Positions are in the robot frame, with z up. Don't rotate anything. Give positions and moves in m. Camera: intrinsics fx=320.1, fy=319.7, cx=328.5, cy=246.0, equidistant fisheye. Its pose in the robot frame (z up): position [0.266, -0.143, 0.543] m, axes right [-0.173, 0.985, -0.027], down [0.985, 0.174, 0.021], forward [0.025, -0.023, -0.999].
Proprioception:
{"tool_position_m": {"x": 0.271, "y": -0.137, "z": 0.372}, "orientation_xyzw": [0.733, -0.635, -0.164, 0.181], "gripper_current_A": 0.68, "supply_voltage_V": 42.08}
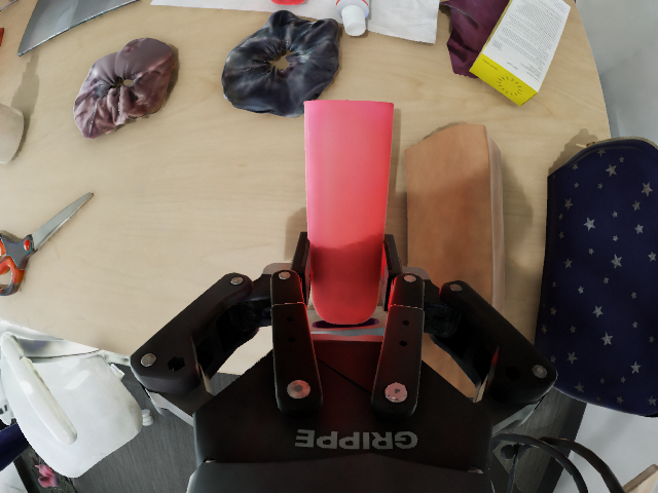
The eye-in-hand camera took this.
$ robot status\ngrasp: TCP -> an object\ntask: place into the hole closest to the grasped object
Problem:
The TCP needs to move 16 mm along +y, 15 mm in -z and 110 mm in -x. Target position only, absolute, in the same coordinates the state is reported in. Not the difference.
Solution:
{"x": 0.161, "y": -0.121, "z": 0.357}
